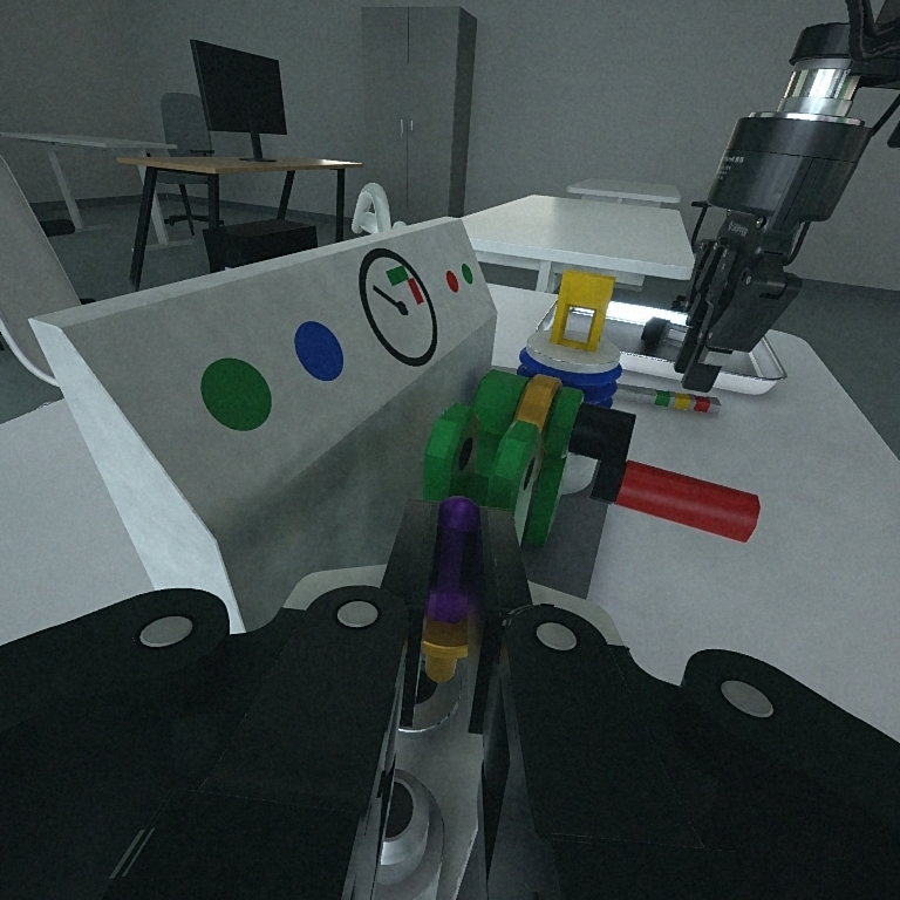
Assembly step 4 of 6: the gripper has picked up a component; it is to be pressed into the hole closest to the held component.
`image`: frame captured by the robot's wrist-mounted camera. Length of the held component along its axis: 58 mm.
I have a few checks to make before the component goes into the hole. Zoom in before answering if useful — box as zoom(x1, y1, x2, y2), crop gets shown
zoom(360, 590, 520, 750)
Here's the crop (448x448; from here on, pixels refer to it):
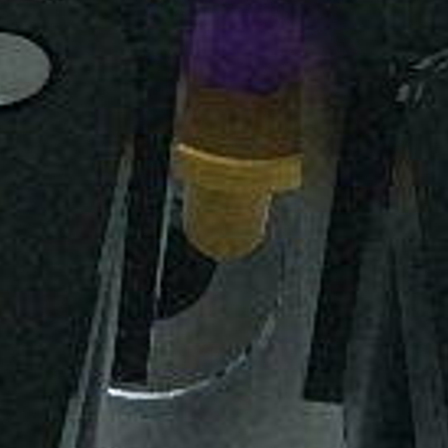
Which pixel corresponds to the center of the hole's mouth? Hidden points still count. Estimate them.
[152, 254]
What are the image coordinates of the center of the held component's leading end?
[221, 238]
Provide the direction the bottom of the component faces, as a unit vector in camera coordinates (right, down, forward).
[-0.08, 0.86, 0.51]
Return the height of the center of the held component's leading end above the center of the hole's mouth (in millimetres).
4.3 mm
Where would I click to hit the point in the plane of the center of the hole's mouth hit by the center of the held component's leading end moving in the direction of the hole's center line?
[219, 261]
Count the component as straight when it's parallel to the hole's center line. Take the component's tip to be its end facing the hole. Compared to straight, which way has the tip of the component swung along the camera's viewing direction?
Toward the camera
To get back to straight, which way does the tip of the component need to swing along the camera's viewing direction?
Away from the camera
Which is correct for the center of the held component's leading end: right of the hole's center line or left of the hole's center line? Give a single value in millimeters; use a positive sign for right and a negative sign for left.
6.6
